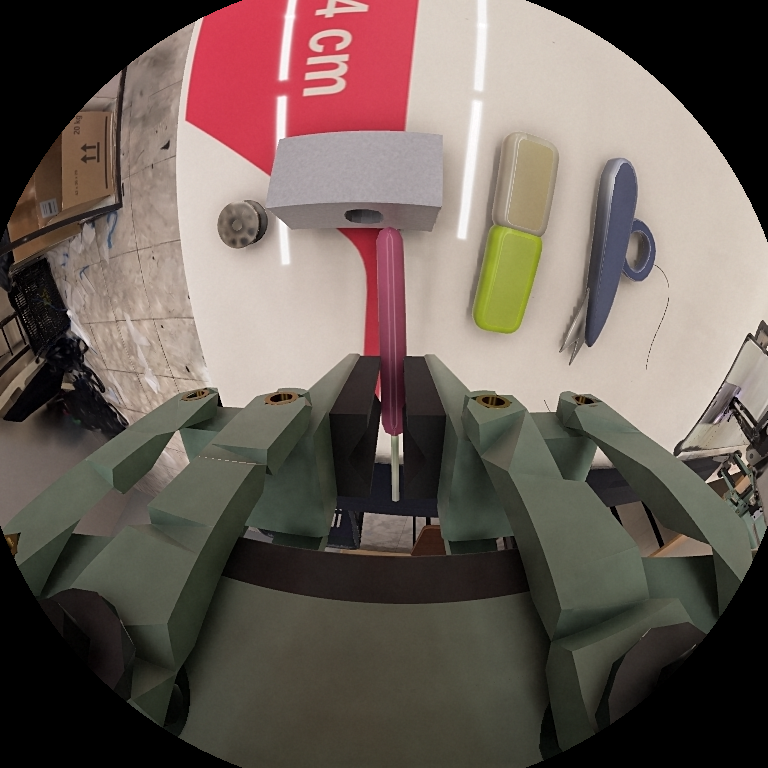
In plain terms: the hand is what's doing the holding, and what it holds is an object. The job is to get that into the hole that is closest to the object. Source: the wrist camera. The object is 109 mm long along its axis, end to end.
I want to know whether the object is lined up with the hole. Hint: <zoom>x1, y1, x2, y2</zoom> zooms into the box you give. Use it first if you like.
<zoom>290, 160, 470, 340</zoom>
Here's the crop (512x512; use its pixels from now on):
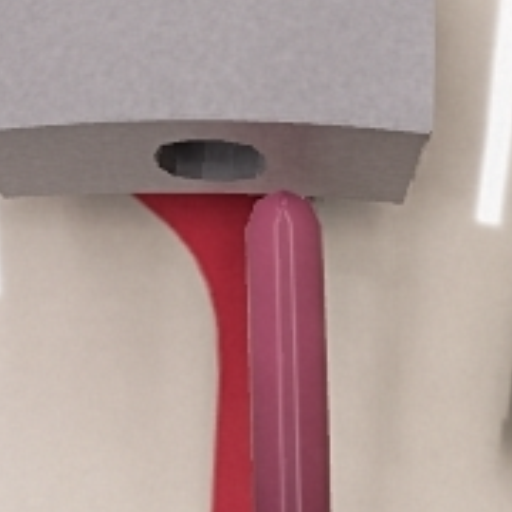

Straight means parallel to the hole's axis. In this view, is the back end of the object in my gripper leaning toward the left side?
No

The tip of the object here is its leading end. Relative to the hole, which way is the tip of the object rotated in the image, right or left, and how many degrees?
Left, 5 degrees

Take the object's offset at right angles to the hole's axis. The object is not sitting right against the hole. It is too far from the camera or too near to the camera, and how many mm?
Too near to the camera, by 4.3 mm.

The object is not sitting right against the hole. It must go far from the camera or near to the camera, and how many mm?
Far from the camera, by 4.3 mm.

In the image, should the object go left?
Yes

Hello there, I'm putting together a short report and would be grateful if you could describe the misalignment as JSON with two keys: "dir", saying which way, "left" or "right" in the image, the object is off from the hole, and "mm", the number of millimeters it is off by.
{"dir": "right", "mm": 10.0}

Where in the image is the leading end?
(283, 193)

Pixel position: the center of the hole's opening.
(210, 161)

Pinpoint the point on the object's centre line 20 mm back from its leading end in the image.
(287, 335)

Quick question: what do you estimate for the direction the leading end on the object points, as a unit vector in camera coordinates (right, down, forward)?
[-0.03, -0.98, -0.17]

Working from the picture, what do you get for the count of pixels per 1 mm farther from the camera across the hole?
2.6

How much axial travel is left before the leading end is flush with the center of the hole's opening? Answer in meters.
0.0057 m

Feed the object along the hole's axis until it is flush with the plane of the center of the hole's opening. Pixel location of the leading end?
(285, 155)

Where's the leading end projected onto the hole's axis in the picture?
(207, 198)
